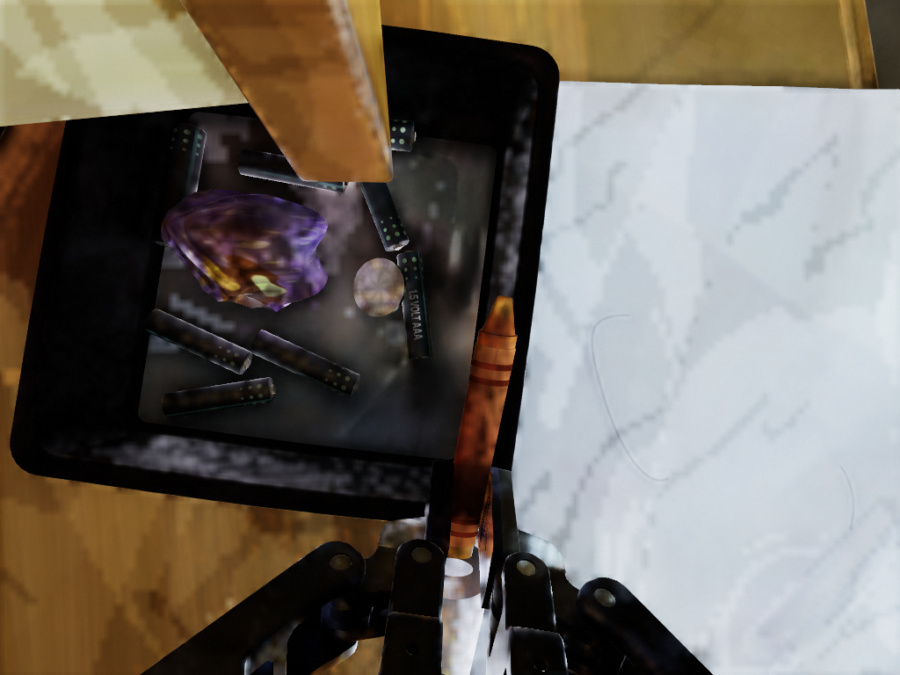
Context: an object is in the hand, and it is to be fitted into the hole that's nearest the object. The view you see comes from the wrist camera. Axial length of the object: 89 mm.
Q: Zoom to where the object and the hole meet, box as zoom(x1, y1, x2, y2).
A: zoom(350, 420, 520, 590)
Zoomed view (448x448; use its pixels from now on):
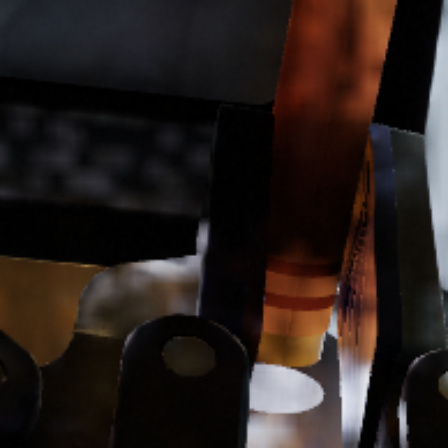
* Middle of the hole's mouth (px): [268, 387]
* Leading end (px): [275, 354]
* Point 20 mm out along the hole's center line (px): [291, 264]
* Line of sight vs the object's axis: 51°
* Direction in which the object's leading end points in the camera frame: [-0.16, 0.92, 0.35]
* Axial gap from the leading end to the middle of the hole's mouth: 2.5 mm
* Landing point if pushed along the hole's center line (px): [273, 368]

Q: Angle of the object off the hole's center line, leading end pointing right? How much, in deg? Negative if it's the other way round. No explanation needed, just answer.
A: 0

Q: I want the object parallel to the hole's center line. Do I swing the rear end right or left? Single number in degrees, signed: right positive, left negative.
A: 0

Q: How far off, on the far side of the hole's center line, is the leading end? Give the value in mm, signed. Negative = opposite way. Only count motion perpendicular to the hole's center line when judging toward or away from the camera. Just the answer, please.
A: 3.2

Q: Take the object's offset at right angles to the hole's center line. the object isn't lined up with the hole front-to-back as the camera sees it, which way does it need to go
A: forward, toward the camera

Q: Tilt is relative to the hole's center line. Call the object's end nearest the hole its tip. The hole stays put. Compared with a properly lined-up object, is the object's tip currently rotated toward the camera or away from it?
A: The tip is rotated 6° toward the camera.

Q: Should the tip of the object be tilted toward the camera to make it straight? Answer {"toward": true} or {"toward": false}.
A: {"toward": false}
